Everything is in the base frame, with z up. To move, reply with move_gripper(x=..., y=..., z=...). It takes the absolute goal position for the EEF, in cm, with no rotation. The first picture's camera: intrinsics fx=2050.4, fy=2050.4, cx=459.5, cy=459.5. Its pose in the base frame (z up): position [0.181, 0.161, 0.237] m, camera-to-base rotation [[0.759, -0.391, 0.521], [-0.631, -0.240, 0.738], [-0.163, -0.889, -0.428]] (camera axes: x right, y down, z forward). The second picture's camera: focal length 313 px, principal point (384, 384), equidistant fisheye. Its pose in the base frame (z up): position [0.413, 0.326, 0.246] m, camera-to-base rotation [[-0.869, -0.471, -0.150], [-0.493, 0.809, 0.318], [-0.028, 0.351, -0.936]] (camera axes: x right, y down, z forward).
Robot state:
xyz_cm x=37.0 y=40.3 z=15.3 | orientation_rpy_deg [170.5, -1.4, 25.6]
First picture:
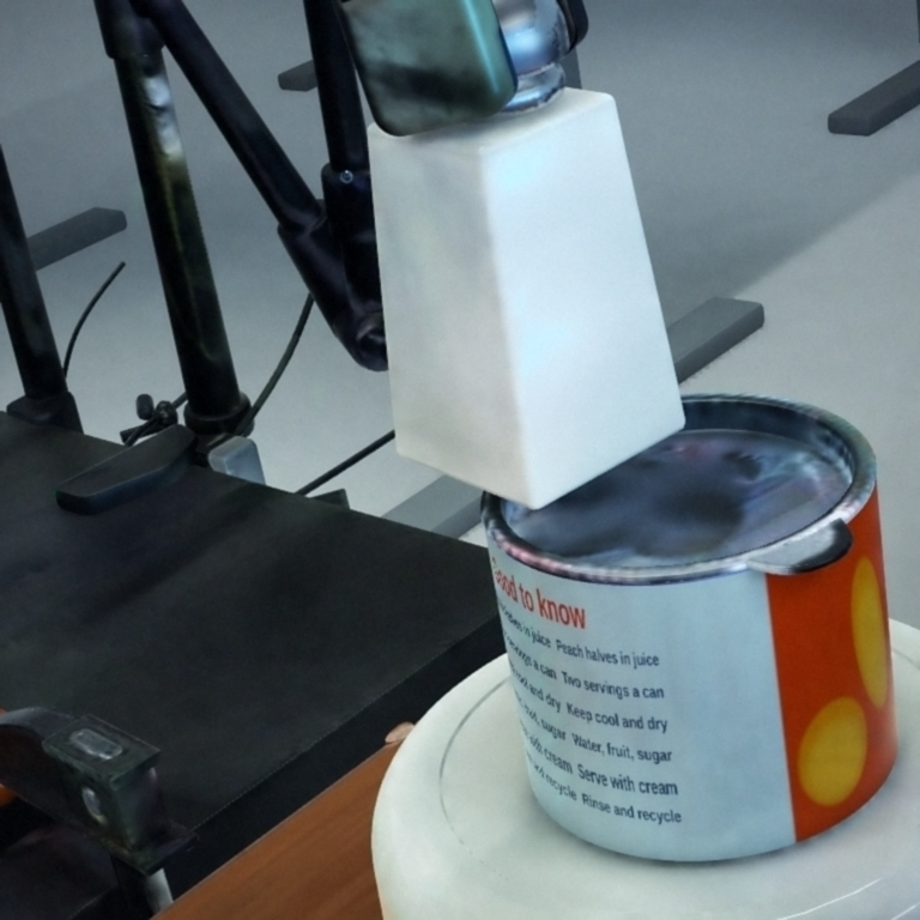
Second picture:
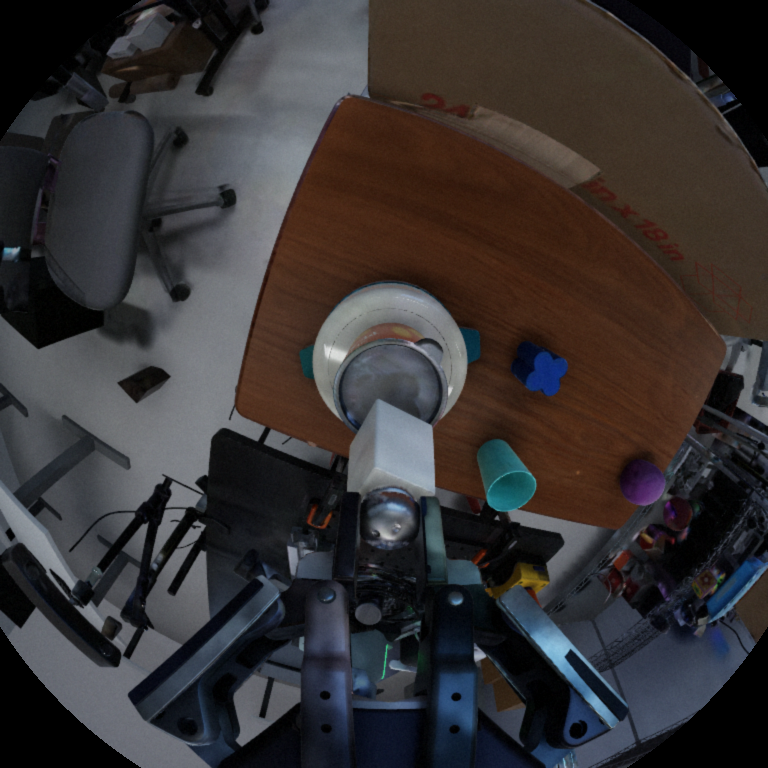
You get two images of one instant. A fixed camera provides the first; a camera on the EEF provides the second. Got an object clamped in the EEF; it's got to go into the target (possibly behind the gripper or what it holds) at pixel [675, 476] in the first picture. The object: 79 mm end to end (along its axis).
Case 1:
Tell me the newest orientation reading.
[170.5, -1.4, 25.6]
